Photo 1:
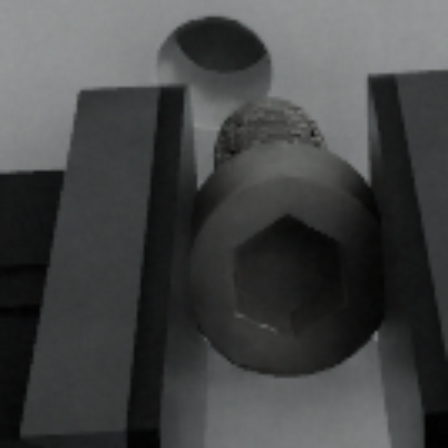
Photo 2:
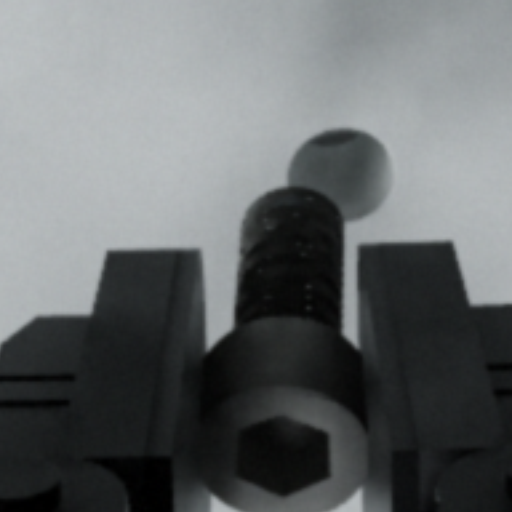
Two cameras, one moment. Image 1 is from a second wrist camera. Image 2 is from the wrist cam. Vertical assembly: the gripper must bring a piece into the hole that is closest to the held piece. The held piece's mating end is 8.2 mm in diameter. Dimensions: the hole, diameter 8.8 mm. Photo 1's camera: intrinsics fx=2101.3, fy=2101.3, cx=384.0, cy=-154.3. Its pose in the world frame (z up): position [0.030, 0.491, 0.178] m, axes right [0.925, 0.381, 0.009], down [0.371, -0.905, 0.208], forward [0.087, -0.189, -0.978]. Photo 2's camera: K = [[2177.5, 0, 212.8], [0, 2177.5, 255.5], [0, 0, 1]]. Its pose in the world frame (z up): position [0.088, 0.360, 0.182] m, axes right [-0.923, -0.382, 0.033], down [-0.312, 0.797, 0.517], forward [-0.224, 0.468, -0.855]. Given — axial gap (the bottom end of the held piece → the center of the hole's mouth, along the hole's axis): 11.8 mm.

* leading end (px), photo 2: [292, 224]
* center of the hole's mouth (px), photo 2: [341, 176]
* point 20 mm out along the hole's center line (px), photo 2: [362, 301]
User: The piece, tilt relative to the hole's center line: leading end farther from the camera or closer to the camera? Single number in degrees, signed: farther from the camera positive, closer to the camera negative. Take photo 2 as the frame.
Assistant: -4
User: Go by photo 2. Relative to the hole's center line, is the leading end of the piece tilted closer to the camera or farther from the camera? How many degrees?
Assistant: closer, 4°
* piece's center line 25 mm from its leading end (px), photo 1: [287, 261]
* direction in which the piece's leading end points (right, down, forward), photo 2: [0.06, -0.59, 0.81]
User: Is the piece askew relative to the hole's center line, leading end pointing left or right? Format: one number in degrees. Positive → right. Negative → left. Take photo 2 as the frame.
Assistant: 6
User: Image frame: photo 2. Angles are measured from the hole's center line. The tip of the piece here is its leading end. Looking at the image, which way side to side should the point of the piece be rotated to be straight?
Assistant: Left
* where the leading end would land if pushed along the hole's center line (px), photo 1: [276, 100]
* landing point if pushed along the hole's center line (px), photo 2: [284, 154]
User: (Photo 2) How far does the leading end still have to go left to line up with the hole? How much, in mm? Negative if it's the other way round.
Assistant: -4.6
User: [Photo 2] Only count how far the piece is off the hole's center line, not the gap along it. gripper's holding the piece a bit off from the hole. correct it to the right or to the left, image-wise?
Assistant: to the right
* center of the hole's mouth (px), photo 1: [213, 73]
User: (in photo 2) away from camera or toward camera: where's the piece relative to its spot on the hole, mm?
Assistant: toward camera, 3.0 mm
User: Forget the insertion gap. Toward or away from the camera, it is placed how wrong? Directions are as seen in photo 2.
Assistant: Too much toward the camera
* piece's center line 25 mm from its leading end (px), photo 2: [283, 426]
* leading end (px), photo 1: [269, 152]
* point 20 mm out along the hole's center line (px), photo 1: [192, 163]
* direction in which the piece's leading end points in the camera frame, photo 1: [-0.10, -0.13, 0.99]
